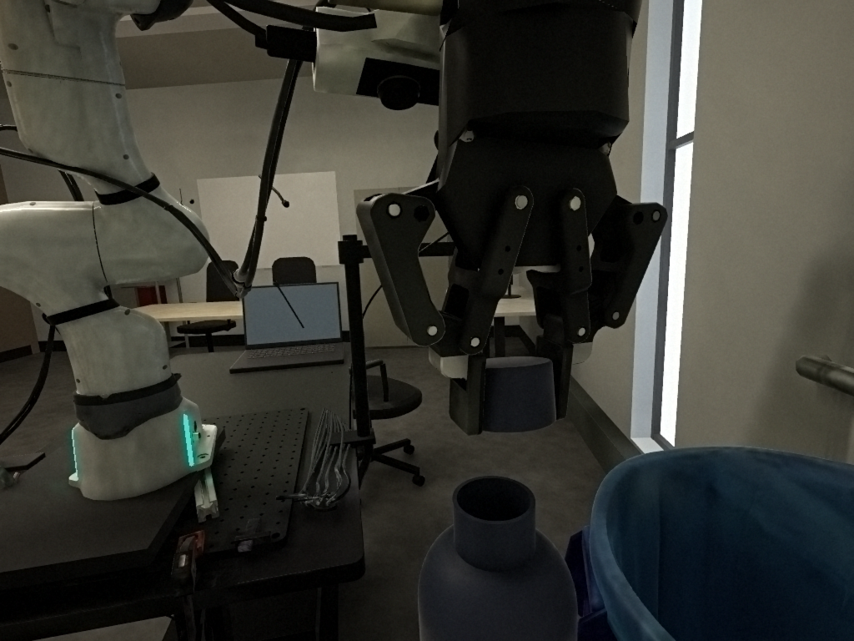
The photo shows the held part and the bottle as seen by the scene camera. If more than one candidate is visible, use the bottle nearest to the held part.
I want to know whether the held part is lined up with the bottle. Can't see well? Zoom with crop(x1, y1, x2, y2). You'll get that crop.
crop(390, 340, 620, 570)
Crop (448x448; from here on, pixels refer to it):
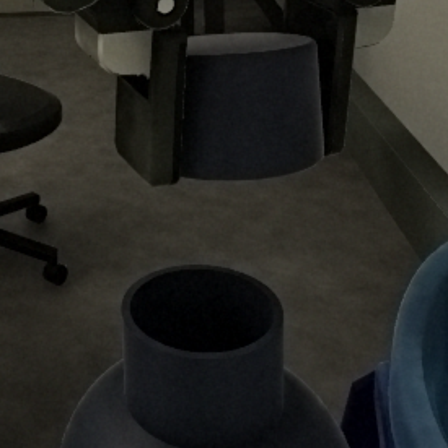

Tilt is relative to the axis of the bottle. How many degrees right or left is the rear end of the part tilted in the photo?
3° left.

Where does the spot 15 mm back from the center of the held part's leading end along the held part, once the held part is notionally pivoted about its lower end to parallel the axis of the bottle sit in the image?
(233, 99)

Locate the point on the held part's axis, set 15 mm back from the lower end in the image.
(229, 96)

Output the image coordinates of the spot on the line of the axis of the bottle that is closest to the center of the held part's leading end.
(198, 194)

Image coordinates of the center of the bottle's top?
(201, 307)

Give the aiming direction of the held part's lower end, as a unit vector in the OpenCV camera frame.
[0.07, 1.00, 0.02]

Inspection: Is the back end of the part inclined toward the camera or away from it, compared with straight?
The back end is inclined 9° away from the camera.

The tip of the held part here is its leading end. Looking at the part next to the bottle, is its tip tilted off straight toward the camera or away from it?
Its tip is tilted off toward the camera.

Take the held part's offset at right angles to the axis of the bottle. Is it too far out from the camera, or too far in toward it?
Too far out from the camera, 21 mm.

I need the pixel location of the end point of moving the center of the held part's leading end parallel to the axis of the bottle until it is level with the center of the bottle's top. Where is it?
(235, 260)

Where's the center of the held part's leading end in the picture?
(234, 157)

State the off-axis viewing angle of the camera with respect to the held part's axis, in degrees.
75

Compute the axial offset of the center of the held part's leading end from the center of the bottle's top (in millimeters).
27
